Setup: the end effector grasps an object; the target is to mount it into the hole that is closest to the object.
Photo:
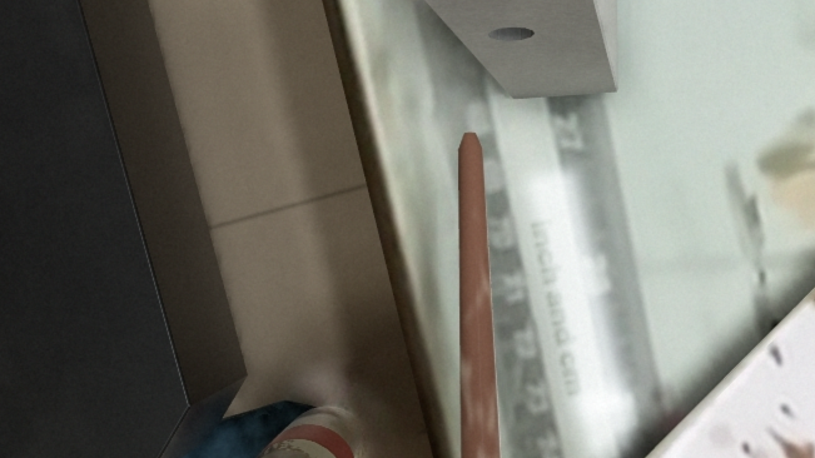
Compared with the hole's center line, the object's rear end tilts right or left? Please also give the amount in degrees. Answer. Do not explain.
Right, 1 degree
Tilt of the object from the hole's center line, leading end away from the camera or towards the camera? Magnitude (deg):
Away, 4 degrees
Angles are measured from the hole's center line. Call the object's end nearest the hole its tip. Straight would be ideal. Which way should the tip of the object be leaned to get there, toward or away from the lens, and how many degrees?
Toward the lens, 4°
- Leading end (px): (469, 133)
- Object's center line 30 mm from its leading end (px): (477, 366)
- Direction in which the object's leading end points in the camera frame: [-0.03, -1.00, -0.01]
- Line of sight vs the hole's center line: 74 degrees
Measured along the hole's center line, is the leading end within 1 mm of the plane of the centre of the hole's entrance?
No
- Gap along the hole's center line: 0.0120 m
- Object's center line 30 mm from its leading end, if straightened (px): (475, 365)
